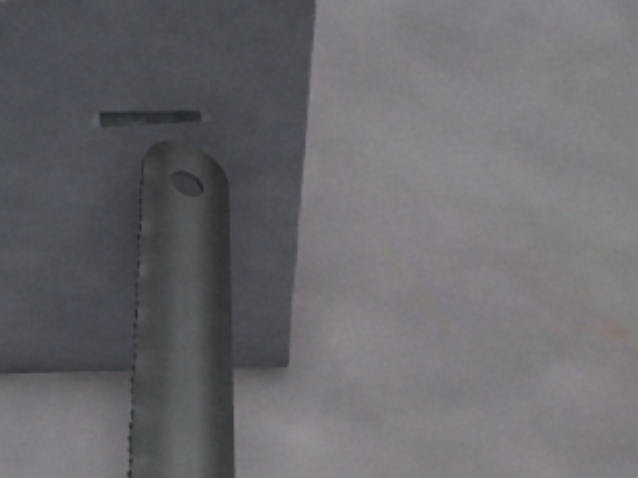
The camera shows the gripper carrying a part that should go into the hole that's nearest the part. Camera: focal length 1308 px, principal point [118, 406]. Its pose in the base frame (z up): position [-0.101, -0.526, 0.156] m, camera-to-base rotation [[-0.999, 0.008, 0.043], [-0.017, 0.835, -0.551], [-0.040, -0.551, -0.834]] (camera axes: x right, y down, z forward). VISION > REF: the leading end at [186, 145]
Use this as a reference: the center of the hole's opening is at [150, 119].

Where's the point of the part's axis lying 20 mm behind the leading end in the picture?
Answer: [185, 270]
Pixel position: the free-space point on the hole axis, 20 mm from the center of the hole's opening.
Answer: [149, 255]
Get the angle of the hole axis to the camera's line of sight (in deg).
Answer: 44
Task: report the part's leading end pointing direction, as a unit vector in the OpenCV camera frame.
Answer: [0.04, -0.77, 0.63]
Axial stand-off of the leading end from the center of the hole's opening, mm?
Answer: 3 mm
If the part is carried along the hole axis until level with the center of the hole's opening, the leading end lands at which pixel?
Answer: [186, 129]
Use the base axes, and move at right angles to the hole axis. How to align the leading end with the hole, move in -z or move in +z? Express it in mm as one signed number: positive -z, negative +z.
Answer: -2
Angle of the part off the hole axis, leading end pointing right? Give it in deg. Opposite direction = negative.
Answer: 1
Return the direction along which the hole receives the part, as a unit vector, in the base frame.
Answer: [0.00, -1.00, 0.00]
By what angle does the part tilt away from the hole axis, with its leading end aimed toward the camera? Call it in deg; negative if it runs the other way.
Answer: -6
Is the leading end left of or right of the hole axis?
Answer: Right
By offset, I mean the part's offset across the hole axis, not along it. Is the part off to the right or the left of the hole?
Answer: It's off to the right.
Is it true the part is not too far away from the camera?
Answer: No
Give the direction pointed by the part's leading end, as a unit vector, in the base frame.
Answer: [-0.02, -0.99, -0.11]
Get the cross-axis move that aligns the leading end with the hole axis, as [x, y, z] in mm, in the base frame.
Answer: [4.0, 0.0, 1.8]
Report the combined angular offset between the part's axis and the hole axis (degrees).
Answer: 6
